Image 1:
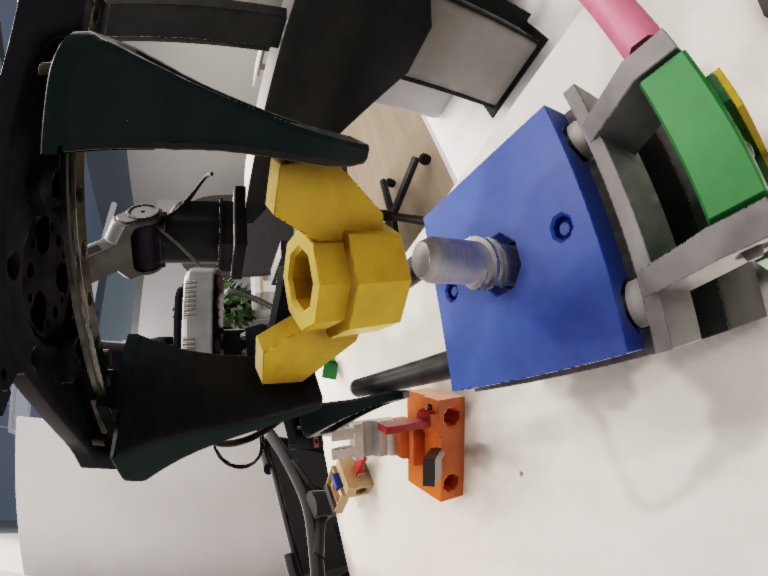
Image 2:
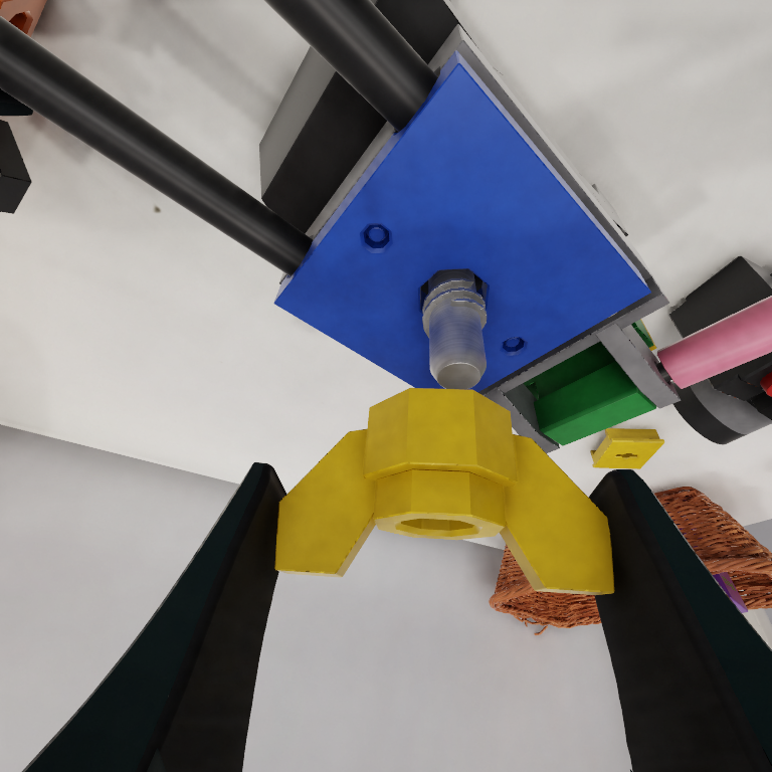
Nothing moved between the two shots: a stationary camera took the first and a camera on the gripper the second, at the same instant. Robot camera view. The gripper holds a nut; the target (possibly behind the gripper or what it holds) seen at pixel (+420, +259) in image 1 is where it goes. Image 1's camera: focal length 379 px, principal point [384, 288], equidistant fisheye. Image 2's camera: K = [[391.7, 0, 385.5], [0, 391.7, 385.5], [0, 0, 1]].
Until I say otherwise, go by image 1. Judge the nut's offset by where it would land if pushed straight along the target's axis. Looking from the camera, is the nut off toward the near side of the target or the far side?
Far side

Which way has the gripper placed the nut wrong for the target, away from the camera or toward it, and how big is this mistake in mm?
Away from the camera, 2.2 mm.

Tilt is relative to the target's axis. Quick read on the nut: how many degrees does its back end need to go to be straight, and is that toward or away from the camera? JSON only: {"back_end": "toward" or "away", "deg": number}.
{"back_end": "away", "deg": 8}

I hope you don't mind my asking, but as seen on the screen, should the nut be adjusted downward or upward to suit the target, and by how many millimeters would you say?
Upward, 5.9 mm

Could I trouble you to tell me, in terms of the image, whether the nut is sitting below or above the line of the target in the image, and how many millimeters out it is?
Below, 5.9 mm

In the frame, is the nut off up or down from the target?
down

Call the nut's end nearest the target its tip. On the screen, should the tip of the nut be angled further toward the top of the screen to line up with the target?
No

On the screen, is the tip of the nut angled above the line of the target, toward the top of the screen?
Yes
